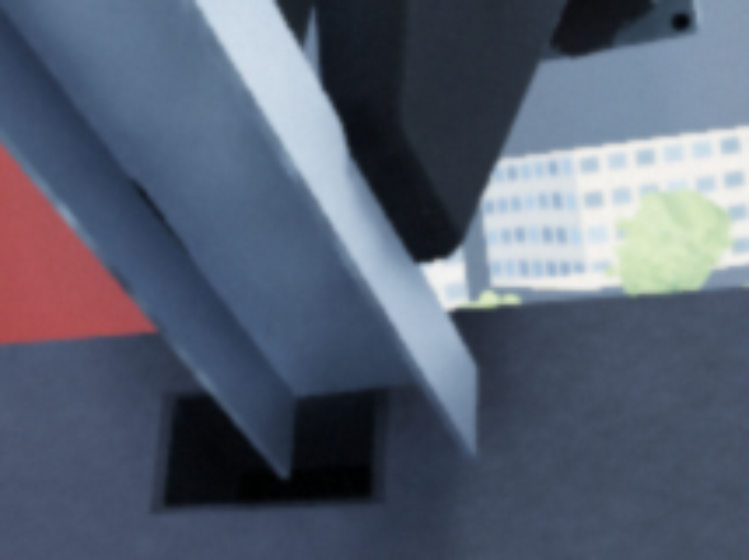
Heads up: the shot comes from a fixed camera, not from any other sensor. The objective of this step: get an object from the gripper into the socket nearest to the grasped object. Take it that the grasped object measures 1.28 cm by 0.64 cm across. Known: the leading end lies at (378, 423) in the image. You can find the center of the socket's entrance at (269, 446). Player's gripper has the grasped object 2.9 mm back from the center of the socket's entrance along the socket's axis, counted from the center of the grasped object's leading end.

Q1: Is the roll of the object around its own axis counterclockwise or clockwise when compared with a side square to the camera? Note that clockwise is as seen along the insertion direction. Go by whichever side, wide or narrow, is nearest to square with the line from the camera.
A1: Clockwise
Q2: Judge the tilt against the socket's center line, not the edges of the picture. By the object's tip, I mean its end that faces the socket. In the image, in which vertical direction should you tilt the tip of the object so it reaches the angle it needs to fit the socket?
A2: Up
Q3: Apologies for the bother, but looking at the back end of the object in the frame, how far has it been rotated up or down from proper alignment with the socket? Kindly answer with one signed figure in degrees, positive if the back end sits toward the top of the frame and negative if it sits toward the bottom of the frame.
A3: +4.8°
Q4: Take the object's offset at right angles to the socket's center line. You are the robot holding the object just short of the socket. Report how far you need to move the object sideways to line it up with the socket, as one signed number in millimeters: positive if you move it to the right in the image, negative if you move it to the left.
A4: -8.3 mm
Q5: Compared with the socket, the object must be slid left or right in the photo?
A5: Left
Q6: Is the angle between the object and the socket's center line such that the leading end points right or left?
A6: Right
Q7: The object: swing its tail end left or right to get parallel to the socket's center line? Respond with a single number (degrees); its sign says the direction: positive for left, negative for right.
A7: -3.4
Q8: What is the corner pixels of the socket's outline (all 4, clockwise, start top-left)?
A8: (174, 397), (376, 384), (370, 497), (163, 507)
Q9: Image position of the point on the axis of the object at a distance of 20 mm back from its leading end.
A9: (263, 256)
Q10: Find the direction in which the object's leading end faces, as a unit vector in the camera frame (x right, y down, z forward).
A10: [0.34, 0.48, 0.81]
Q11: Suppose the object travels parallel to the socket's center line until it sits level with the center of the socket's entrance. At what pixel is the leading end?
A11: (390, 440)
